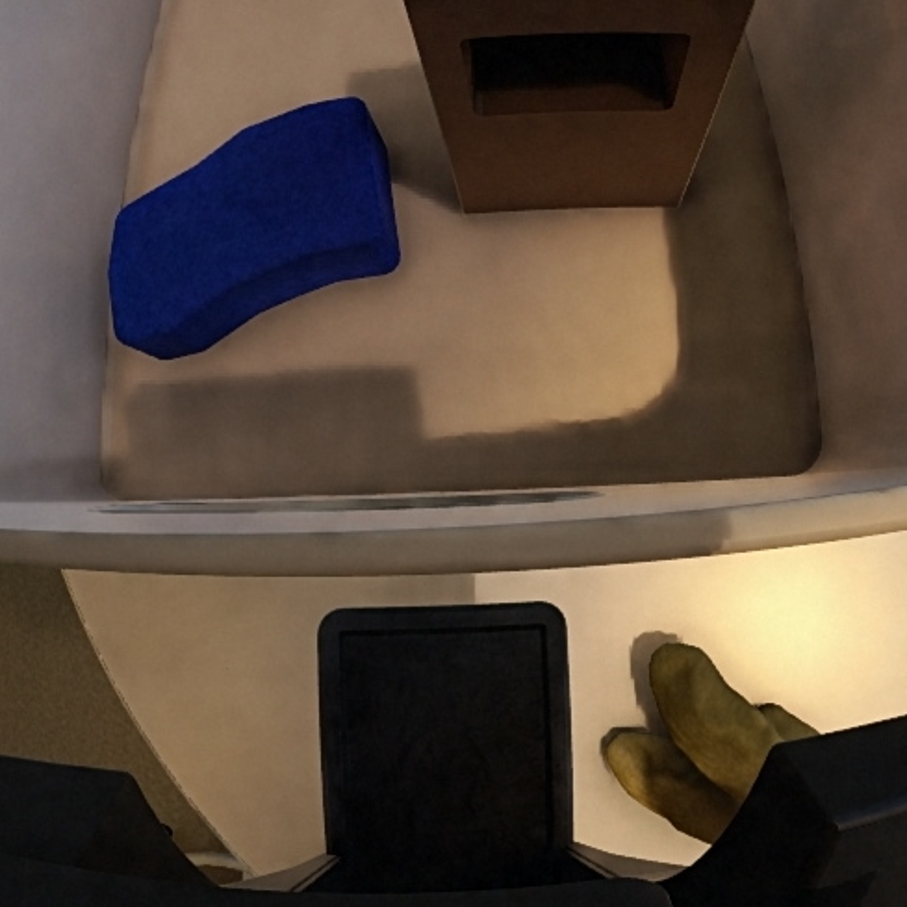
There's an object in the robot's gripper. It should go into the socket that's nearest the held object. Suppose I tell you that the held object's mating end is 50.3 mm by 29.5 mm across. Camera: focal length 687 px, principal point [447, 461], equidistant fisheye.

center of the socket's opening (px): [575, 74]
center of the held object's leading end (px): [441, 607]
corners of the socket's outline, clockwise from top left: [459, 39], [692, 33], [671, 110], [474, 117]
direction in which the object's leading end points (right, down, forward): [-0.04, -0.97, 0.26]
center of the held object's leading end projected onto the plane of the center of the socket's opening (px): [432, 89]

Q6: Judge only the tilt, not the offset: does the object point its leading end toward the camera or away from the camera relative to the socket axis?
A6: away

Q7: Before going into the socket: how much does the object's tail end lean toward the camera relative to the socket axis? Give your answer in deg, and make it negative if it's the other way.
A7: 9

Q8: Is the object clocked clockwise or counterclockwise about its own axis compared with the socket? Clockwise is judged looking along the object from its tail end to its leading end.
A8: clockwise

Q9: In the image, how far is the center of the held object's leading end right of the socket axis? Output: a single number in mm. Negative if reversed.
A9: -36.9

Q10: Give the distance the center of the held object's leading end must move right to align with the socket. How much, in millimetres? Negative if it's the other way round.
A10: 36.9

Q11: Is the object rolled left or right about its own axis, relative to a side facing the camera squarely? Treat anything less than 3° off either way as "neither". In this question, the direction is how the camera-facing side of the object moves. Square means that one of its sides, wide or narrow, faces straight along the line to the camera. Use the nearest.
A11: neither

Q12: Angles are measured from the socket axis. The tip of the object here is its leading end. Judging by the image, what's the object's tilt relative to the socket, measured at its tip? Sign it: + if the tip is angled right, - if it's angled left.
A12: -2°

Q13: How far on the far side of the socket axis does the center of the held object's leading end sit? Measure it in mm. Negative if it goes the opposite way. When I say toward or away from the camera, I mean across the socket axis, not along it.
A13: 3.0

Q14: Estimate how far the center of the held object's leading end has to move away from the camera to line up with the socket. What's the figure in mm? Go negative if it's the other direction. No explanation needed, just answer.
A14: -3.0
